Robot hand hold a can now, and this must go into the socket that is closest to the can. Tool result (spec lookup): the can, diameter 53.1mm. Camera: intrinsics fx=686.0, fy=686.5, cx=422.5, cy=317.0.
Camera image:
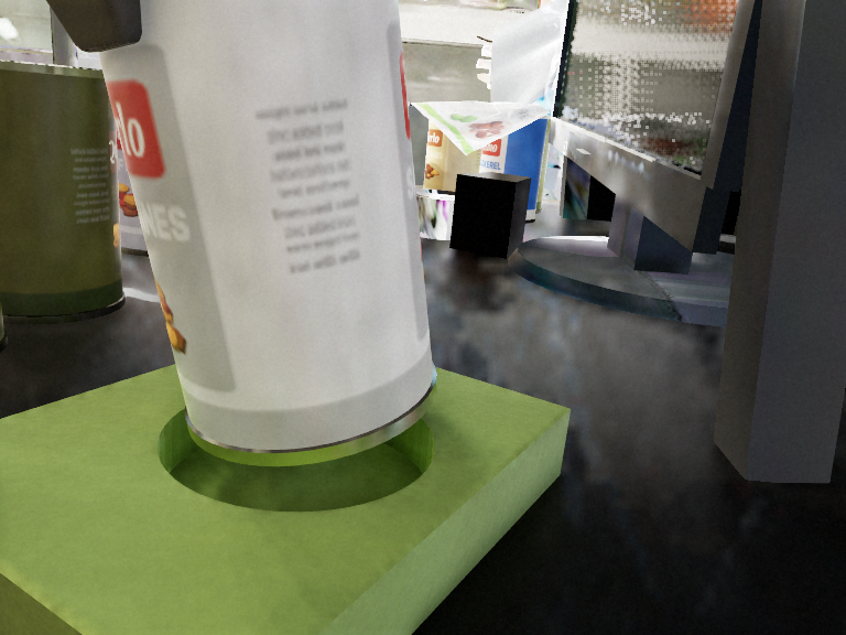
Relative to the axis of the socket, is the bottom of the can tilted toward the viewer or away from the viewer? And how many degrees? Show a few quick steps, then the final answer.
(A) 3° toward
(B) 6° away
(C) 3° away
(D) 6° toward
If it were straight, the can would be seen about 66° from end-on
It's seen about 63° from end-on
Its top leans 66 - 63 = 3° toward the viewer, so its bottom points away from the viewer
Answer: C
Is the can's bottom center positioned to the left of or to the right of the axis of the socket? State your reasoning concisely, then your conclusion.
Bottom at [314, 395], socket at [301, 435]
Gap along the axis ≈ 5.4 mm
Pushed straight in, it lands at [313, 417]
Its miss has a component of 11.7 px to the right
Scale that way ≈ 4.77 px/mm
Offset = 11.7 / 4.77 = 2.5 mm
Answer: right
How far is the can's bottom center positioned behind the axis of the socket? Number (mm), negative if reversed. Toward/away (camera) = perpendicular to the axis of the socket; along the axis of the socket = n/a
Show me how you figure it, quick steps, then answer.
Bottom at [314, 395], socket at [301, 435]
Gap along the axis ≈ 5.4 mm
Pushed straight in, it lands at [313, 417]
Its miss has a component of 17.6 px away from the viewer
Scale that way ≈ 2.13 px/mm
Offset = 17.6 / 2.13 = 8.3 mm
Answer: 8.3
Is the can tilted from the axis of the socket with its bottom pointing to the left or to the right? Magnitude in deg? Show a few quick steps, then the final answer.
Bottom at [314, 395]
50 mm back along its center line: [275, 161]
If it were straight, that would be at [325, 159]
The difference has a component of 49.6 px to the left
At about 5.3 px/mm, that's 49.6 / 5.3 = 9.4 mm
Its top leans asin(9.4 / 50) = 11° that way, so its bottom points to the right
Answer: right, 11°
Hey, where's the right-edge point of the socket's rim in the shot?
[433, 437]
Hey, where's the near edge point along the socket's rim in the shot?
[296, 512]
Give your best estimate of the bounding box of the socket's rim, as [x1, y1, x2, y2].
[157, 382, 435, 511]
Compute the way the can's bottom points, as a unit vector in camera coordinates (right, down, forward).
[0.09, 0.92, 0.37]
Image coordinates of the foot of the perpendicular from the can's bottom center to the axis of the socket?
[302, 411]
